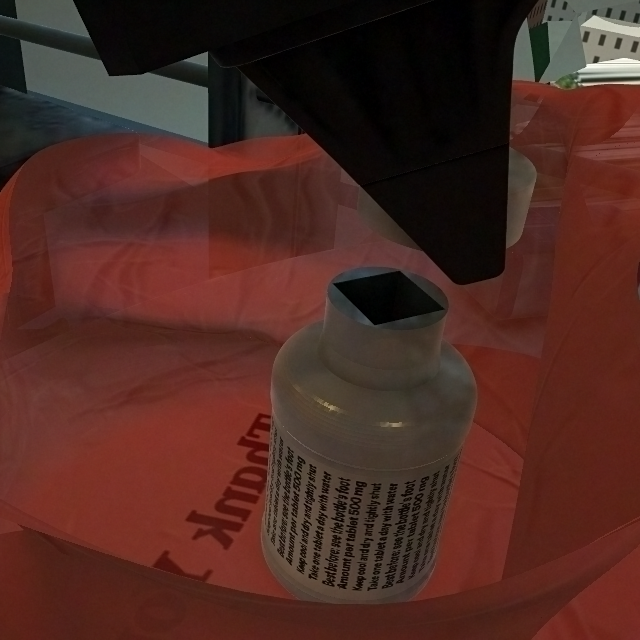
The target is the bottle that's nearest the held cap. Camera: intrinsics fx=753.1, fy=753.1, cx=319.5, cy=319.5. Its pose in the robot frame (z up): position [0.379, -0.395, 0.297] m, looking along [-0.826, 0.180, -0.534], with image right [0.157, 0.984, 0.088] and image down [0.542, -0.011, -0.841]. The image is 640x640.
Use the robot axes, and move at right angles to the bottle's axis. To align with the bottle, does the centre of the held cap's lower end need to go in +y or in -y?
-y
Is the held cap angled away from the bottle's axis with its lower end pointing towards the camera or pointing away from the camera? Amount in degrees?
away, 1.4°
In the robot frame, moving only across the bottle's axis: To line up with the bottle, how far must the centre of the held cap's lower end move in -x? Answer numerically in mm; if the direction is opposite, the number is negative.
2
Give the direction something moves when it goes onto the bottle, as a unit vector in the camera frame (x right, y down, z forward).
[-0.09, 0.84, 0.53]
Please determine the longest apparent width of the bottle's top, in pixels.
122 px
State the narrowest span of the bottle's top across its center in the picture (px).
60 px
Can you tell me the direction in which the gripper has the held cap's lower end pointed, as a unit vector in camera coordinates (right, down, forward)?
[-0.08, 0.83, 0.55]
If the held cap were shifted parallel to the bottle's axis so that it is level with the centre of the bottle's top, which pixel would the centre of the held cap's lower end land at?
(423, 299)
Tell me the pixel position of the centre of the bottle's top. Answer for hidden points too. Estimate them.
(387, 295)
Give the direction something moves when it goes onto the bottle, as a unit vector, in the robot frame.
[0.00, 0.00, -1.00]
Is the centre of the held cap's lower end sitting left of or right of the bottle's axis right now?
right
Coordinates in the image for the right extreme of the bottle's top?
(449, 306)
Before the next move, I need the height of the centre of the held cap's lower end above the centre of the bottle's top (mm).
23 mm
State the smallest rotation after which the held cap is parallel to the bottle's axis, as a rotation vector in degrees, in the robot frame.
[-1, -1, 0]
